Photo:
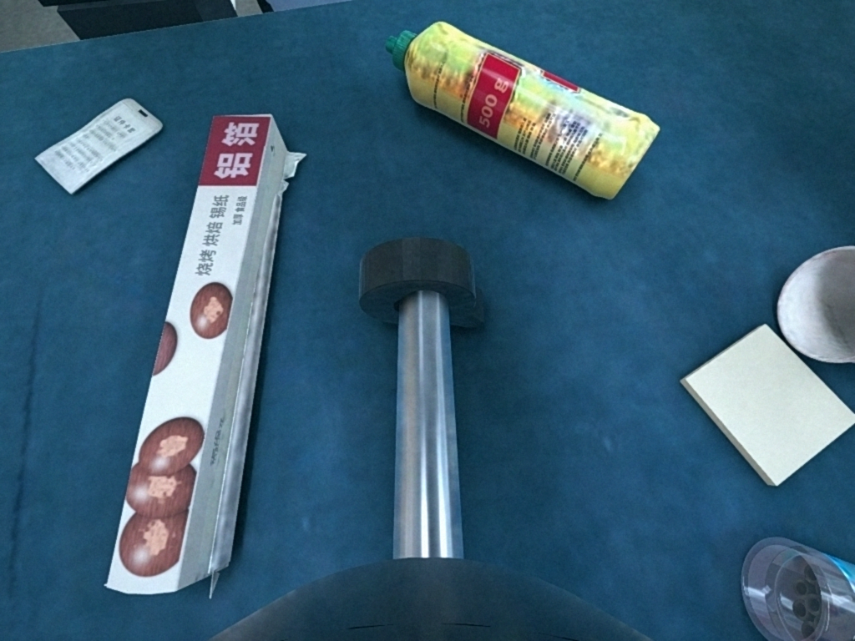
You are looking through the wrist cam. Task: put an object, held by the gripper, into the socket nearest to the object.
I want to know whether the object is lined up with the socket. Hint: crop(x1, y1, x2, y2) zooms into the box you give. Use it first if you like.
crop(240, 230, 540, 530)
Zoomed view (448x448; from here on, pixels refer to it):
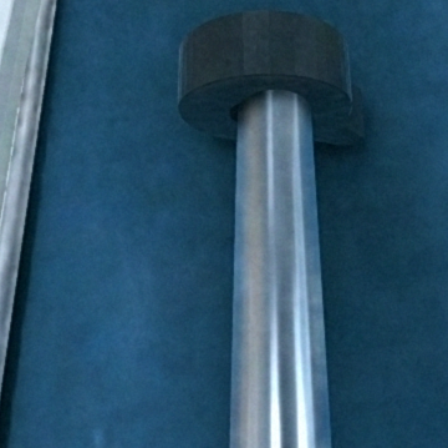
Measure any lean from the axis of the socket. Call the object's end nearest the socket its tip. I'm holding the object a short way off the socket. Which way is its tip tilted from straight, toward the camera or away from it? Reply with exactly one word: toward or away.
away
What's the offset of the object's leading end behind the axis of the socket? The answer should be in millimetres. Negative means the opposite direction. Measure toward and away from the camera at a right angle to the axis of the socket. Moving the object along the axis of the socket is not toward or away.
-16
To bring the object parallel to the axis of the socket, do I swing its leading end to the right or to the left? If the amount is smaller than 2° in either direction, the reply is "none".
none
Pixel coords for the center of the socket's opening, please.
(265, 113)
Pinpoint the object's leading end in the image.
(274, 111)
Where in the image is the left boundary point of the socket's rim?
(228, 114)
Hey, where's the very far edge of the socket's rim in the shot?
(266, 126)
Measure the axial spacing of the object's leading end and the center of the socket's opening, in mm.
6
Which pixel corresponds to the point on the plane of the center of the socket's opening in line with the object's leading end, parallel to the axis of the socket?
(273, 97)
